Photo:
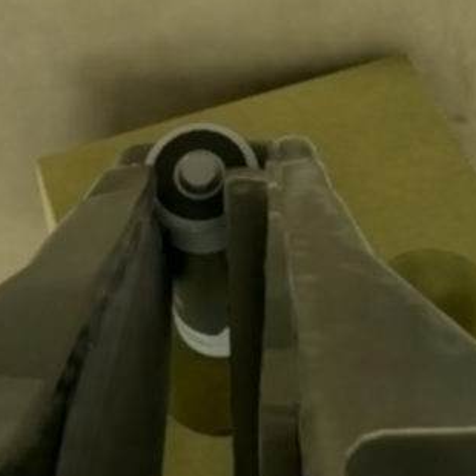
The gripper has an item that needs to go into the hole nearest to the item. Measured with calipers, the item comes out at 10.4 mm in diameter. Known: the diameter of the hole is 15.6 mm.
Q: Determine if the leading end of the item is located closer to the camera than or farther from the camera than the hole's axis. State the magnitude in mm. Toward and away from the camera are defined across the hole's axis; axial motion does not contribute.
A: 4.6 mm farther

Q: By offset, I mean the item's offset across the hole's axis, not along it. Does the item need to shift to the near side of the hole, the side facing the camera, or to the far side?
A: near

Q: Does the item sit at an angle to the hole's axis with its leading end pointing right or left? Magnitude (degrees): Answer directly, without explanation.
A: 1° right

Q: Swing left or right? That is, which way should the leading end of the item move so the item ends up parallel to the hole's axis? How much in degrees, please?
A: 1° left

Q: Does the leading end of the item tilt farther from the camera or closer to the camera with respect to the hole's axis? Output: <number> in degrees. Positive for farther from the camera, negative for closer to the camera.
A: 17

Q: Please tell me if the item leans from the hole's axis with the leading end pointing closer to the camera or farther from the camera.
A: Farther

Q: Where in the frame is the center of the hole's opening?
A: [224, 373]

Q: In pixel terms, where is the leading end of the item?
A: [221, 311]

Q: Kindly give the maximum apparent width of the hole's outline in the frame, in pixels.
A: 138

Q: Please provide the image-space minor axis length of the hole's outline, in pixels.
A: 121

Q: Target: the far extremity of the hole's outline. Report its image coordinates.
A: [220, 314]

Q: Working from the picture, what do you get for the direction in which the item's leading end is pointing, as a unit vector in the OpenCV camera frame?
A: [-0.01, 0.52, 0.85]

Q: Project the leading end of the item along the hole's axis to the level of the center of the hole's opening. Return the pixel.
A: [223, 337]
